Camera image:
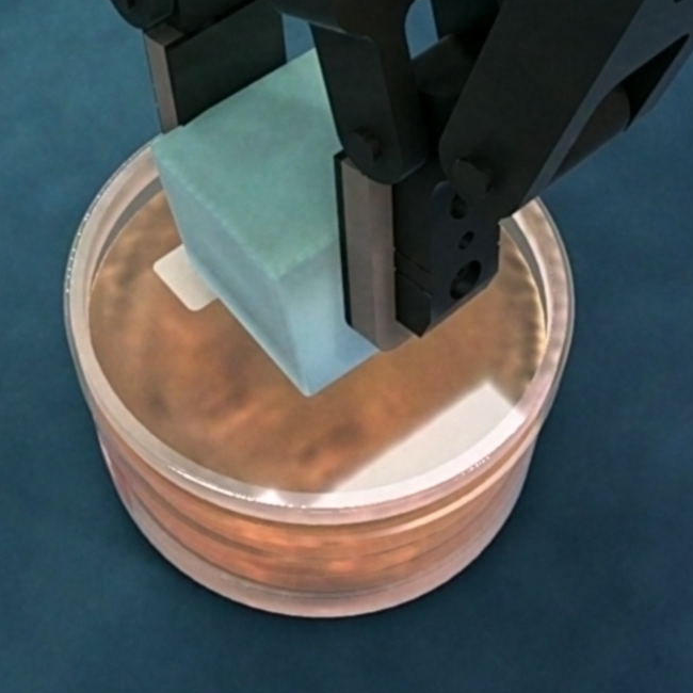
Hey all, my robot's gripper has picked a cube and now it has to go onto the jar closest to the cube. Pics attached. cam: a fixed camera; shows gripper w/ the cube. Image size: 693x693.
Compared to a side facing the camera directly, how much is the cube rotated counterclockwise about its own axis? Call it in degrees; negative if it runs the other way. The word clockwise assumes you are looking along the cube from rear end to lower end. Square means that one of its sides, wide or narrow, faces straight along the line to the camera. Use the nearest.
26
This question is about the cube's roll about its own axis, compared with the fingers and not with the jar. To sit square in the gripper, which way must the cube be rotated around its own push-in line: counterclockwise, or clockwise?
It must be rotated counterclockwise, by 8 degrees.
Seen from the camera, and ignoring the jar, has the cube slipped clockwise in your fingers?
Yes
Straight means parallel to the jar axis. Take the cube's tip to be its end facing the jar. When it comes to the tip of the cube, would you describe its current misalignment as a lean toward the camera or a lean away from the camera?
Toward
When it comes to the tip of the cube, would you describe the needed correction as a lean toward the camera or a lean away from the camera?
Away
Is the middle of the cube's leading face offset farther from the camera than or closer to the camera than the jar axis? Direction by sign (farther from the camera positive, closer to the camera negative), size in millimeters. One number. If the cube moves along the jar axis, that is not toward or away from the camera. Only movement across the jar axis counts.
-4.9
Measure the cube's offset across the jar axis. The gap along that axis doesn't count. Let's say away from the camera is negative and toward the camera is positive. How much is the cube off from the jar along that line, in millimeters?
+4.9 mm
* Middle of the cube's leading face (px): [334, 272]
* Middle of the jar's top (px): [313, 273]
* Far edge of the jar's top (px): [316, 86]
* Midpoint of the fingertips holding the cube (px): [318, 216]
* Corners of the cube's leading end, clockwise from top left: [189, 266], [357, 160], [491, 279], [307, 402]
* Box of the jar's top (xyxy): [64, 86, 574, 511]
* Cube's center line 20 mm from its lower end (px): [316, 192]
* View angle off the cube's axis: 40°
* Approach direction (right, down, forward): [0.09, 0.62, 0.78]
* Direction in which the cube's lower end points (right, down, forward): [0.23, 0.68, 0.70]
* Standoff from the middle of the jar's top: 7.9 mm
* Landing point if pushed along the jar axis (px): [333, 298]
